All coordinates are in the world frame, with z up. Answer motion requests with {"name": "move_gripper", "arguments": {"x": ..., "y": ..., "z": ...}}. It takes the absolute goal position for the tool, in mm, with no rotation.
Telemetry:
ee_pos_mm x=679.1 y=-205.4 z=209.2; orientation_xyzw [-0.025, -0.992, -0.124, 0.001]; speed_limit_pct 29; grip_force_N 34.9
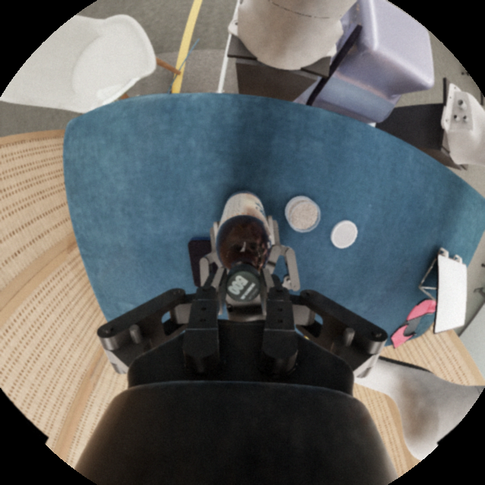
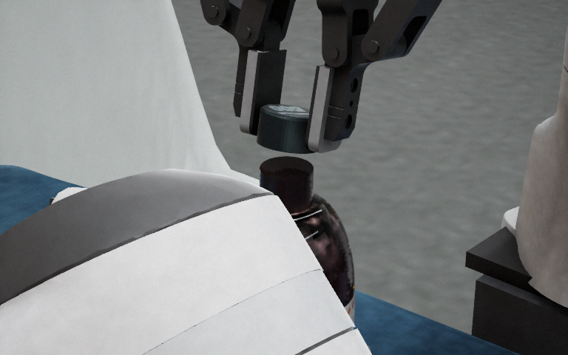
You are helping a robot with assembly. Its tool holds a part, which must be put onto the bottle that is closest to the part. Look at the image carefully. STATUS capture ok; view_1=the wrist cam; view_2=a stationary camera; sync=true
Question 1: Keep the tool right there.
{"name": "move_gripper", "arguments": {"x": 679.1, "y": -205.4, "z": 209.2}}

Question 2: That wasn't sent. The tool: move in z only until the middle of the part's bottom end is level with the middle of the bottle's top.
{"name": "move_gripper", "arguments": {"x": 679.1, "y": -205.4, "z": 198.5}}
